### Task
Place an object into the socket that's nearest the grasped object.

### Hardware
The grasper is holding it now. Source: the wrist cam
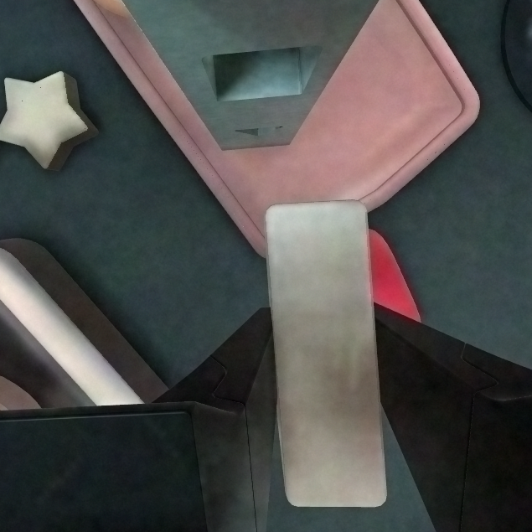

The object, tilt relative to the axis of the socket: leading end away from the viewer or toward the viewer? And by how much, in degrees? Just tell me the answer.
3° away

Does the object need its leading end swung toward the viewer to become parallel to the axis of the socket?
yes

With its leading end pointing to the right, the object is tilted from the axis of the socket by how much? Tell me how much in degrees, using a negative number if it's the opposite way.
+1

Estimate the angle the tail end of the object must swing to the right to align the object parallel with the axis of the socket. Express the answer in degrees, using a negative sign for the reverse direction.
+1

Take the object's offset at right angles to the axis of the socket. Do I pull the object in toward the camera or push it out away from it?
Pull it in toward the camera, 7 mm.

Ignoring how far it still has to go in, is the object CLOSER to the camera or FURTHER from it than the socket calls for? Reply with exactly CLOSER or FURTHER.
FURTHER

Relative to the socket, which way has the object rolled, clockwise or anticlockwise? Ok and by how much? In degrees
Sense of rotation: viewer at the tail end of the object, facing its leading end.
1° anticlockwise

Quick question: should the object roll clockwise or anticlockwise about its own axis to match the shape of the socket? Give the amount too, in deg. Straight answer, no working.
1° clockwise

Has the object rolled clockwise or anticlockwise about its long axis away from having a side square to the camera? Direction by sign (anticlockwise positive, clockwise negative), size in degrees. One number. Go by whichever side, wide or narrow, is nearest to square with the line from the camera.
-7

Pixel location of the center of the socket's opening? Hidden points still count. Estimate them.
[260, 78]

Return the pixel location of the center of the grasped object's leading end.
[306, 203]

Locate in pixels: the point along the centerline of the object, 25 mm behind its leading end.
[312, 296]

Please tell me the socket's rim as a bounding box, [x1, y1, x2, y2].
[199, 44, 324, 101]

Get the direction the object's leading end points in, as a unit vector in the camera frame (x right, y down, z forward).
[-0.07, -1.00, -0.03]

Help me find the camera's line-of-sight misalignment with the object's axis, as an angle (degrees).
88

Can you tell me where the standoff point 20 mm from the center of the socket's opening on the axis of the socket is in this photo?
[267, 161]

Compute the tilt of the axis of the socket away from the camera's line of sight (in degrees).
73

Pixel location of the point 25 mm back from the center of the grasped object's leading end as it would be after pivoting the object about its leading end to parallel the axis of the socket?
[313, 294]

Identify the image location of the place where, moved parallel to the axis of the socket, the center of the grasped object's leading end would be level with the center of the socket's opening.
[297, 83]

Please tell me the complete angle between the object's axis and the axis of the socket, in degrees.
3
